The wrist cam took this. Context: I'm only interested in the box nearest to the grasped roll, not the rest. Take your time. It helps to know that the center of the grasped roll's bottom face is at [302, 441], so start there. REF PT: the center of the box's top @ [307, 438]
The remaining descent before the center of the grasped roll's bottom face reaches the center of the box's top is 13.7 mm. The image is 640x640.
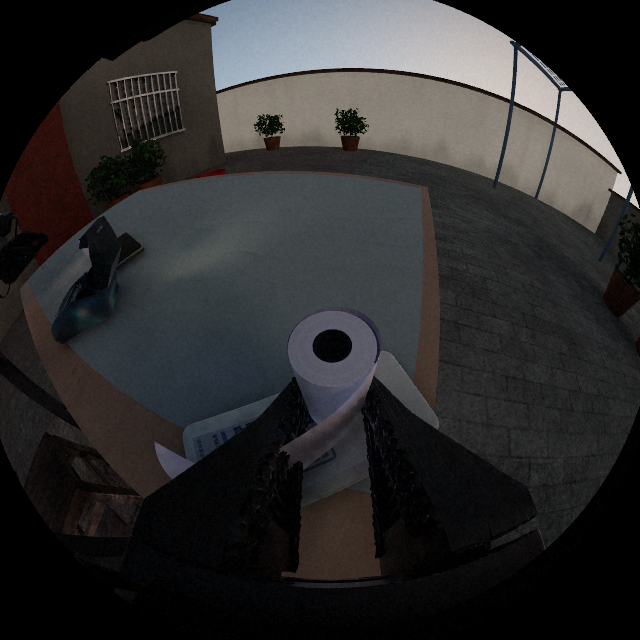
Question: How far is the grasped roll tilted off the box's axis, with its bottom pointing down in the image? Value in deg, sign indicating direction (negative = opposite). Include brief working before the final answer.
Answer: Bottom at [302, 441]
50 mm back along its center line: [278, 414]
If it were straight, that would be at [287, 406]
The difference has a component of 8.2 px down in the image
At about 3.27 px/mm, that's 8.2 / 3.27 = 2.5 mm
Its upper end leans asin(2.5 / 50) = 3° that way, so its bottom points up in the image
Final answer: -3
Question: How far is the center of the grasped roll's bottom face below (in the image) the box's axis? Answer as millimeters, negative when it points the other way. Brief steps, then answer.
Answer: Bottom at [302, 441], box at [307, 438]
Gap along the axis ≈ 13.7 mm
Pushed straight on, it lands at [304, 446]
Its miss has a component of 8.5 px down in the image
Scale that way ≈ 1.77 px/mm
Offset = 8.5 / 1.77 = 4.8 mm
Final answer: 4.8
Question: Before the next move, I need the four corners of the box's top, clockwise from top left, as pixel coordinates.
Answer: [180, 426], [386, 346], [444, 425], [207, 530]
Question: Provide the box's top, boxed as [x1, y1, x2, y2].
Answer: [180, 346, 444, 530]
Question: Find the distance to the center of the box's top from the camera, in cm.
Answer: 13.1 cm
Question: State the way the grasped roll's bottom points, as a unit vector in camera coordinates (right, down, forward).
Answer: [0.06, 0.62, 0.78]
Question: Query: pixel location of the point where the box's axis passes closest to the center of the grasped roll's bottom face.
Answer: [306, 432]
